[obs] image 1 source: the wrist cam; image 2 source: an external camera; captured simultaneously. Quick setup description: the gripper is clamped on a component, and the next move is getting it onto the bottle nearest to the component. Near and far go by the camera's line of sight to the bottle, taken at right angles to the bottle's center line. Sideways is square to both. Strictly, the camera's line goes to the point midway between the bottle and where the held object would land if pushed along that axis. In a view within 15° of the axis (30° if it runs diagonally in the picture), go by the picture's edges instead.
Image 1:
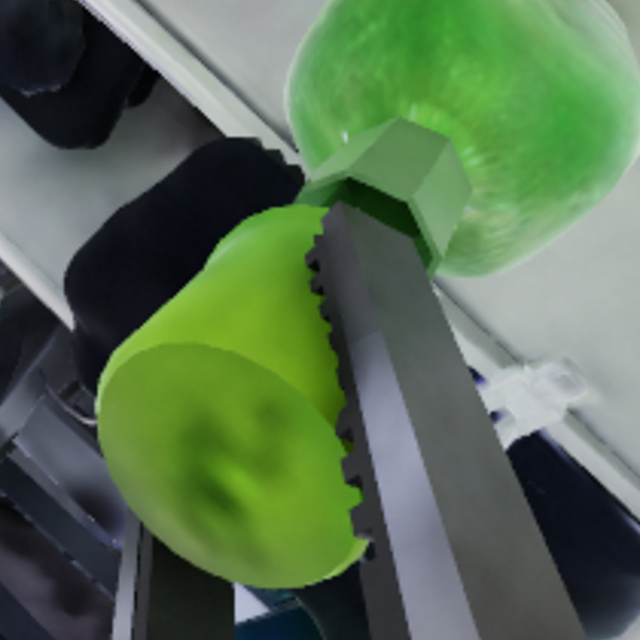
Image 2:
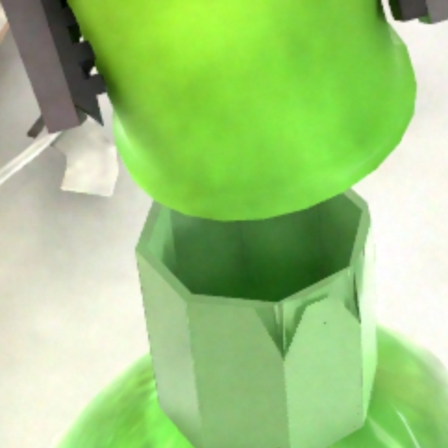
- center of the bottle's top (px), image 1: (356, 247)
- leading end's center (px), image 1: (311, 314)
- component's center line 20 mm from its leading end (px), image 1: (254, 390)
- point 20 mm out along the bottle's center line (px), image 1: (310, 312)
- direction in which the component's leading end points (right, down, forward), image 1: [0.34, -0.29, 0.89]
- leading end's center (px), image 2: (267, 112)
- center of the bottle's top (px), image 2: (255, 228)
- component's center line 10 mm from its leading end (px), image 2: (249, 49)
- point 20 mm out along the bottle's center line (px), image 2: (243, 102)
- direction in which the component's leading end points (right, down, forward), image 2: [0.15, 0.62, 0.77]
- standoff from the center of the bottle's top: 17.3 mm
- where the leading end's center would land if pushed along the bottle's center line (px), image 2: (276, 220)
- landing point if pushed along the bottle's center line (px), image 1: (349, 258)

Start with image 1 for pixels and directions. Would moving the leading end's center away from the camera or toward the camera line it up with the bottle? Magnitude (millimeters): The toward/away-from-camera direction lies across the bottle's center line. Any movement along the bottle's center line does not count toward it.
toward, 2.9 mm

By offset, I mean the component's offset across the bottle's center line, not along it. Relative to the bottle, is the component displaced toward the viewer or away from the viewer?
Away from the viewer

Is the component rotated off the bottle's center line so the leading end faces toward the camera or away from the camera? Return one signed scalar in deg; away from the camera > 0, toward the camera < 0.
9
